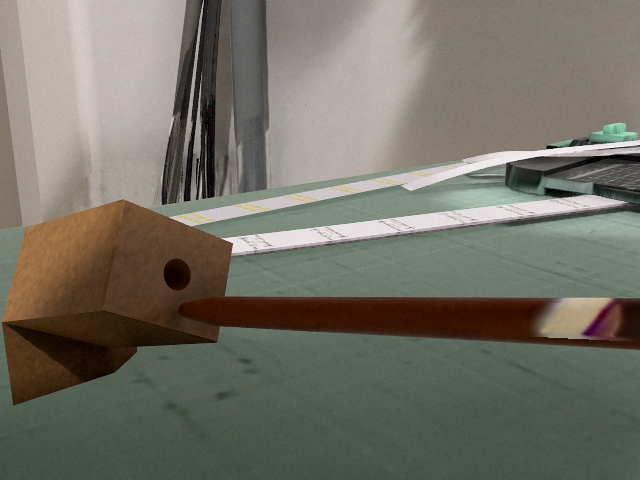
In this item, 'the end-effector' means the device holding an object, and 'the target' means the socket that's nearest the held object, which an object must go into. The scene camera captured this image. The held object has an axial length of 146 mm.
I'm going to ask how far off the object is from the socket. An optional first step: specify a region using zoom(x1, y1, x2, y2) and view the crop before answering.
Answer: zoom(140, 240, 290, 390)
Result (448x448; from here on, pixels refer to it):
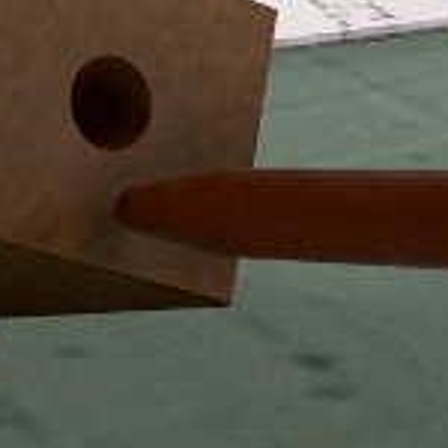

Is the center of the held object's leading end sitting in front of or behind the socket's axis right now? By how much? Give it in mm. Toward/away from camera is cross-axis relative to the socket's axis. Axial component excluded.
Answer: 0.8 mm in front

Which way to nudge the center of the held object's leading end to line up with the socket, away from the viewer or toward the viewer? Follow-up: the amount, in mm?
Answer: 0.8 mm away

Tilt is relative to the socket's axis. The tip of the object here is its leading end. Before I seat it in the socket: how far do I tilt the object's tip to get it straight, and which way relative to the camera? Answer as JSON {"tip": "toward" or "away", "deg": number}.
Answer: {"tip": "toward", "deg": 2}

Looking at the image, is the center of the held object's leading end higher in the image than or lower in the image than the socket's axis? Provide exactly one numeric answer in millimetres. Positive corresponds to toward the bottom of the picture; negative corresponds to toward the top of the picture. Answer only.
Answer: 8.5

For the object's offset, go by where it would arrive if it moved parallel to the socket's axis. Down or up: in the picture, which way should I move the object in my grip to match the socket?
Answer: up

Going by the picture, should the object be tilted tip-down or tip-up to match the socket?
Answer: tip-down

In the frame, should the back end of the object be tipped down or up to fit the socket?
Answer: up
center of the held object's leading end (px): x=133, y=209
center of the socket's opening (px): x=111, y=102
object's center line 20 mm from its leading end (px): x=300, y=213
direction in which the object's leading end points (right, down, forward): [-0.72, 0.05, 0.69]
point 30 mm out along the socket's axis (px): x=373, y=61
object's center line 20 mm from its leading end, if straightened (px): x=305, y=191
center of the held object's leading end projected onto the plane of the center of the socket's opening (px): x=115, y=211
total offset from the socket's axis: 8.5 mm
